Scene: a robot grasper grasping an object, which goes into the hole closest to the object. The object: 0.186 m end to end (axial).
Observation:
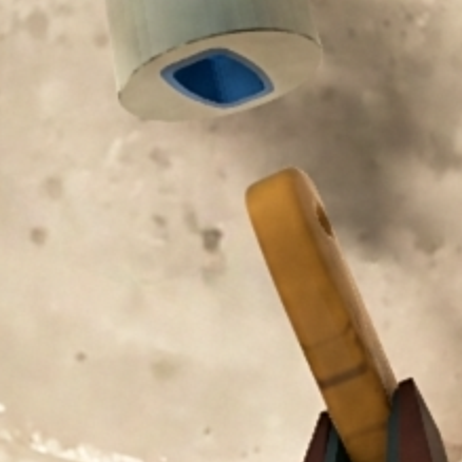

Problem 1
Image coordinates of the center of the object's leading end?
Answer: [276, 178]

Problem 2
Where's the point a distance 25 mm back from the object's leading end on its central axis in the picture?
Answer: [308, 259]

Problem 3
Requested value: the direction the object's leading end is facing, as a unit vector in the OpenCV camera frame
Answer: [-0.38, -0.89, 0.25]

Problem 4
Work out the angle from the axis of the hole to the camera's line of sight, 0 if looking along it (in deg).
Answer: 68

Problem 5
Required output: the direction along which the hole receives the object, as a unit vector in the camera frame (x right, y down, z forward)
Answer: [-0.27, -0.96, 0.13]

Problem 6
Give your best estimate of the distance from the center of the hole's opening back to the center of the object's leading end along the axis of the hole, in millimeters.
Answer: 33.7

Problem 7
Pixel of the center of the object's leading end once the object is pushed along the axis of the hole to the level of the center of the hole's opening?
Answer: [249, 72]

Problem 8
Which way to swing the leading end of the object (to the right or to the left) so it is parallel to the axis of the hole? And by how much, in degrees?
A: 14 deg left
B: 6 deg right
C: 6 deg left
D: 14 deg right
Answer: B

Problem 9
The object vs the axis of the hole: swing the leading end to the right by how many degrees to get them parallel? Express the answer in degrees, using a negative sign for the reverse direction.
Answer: +6

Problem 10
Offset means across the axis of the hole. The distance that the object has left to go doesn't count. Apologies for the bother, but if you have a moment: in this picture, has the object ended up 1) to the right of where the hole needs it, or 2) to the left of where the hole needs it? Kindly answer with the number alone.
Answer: 1

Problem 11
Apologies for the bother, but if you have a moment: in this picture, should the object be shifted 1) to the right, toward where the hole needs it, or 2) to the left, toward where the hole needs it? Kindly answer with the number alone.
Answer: 2

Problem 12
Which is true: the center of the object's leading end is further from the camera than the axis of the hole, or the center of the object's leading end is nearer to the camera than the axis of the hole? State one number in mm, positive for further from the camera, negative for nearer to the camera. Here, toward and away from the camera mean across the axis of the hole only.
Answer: -2.3

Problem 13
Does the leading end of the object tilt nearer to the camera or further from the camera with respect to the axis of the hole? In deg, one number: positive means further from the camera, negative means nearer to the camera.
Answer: +8

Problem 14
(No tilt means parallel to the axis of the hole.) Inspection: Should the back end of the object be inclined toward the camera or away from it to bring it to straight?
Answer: The back end should be inclined 8° away from the camera.
